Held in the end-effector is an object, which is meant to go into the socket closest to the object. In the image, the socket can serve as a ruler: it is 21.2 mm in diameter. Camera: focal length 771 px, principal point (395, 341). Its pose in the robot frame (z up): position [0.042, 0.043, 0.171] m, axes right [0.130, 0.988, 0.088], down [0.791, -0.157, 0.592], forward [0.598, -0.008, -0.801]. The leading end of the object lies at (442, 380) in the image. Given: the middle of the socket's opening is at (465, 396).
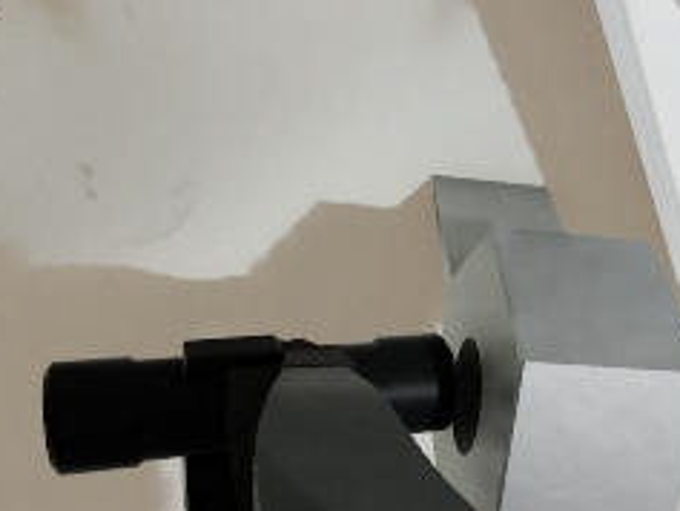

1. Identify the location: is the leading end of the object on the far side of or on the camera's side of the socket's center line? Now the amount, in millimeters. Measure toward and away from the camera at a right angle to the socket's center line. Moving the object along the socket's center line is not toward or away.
Camera's side, 0.9 mm
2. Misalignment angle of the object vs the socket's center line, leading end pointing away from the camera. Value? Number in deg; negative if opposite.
8
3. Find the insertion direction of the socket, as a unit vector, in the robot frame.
[0.28, 0.96, 0.00]
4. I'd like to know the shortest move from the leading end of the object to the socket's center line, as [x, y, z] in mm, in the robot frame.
[2.4, -0.7, 0.9]
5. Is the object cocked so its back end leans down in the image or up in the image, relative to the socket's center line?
Down
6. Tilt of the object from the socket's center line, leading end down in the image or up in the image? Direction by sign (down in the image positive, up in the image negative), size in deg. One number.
-9
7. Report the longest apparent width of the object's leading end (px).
99 px
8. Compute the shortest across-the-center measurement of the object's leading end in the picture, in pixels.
35 px
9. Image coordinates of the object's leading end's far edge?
(426, 381)
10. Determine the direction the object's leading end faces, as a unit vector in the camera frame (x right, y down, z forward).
[0.95, -0.08, 0.30]
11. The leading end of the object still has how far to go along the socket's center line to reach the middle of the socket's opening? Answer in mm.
4.5 mm
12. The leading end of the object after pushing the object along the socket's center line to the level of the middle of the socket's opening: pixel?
(467, 382)
